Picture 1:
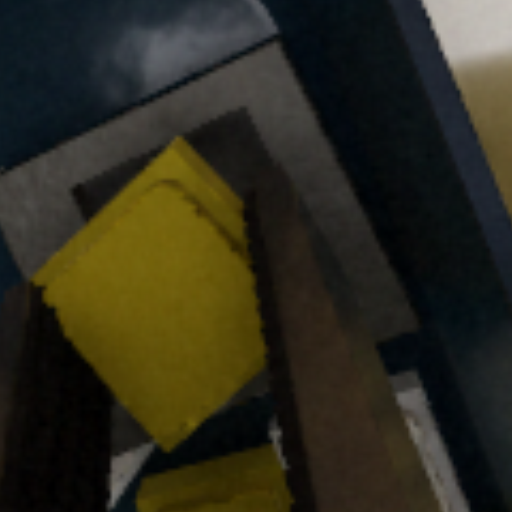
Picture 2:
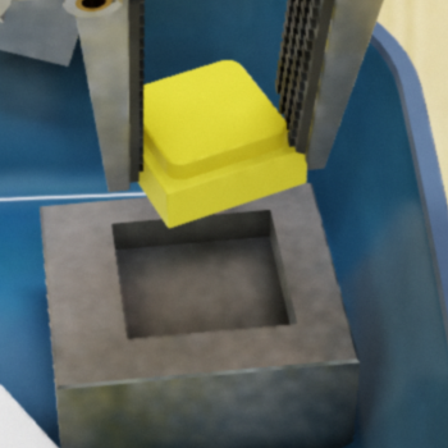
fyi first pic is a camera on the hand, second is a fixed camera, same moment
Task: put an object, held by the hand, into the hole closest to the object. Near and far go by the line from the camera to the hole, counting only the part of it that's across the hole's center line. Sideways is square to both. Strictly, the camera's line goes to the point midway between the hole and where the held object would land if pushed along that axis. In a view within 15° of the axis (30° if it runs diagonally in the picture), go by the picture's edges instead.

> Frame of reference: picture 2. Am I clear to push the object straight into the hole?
No. Roll the object 18 degrees clockwise, as seen from its tail end. Then push it straight in.
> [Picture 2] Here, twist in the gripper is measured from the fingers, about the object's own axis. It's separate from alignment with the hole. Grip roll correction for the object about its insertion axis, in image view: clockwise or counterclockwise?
clockwise
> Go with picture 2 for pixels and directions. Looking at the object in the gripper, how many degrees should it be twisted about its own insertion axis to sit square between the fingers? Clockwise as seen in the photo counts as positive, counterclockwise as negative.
17°
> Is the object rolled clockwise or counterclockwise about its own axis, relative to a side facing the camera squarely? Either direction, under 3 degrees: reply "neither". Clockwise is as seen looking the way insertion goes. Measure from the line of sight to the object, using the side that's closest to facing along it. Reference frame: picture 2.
counterclockwise
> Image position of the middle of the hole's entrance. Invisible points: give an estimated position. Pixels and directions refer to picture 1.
[199, 238]
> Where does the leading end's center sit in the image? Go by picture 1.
[178, 279]
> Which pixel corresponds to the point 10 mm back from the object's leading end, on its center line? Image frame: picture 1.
[167, 301]
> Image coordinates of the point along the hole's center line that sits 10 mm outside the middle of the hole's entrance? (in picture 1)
[192, 252]
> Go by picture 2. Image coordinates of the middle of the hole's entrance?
[201, 272]
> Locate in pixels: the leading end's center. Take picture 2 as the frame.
[205, 160]
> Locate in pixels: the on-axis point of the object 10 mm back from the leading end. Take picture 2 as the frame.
[204, 124]
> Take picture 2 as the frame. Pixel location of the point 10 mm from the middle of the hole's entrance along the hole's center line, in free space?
[201, 239]
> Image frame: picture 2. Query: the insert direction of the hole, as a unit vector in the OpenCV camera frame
[0.05, 0.75, 0.66]
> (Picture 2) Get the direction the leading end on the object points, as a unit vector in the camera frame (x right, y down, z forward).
[0.07, 0.74, 0.67]
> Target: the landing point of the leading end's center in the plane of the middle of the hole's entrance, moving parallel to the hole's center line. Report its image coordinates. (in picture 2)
[205, 267]
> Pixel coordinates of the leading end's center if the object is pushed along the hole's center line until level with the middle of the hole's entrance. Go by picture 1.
[201, 229]
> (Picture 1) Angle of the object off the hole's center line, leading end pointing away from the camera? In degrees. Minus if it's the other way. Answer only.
-1
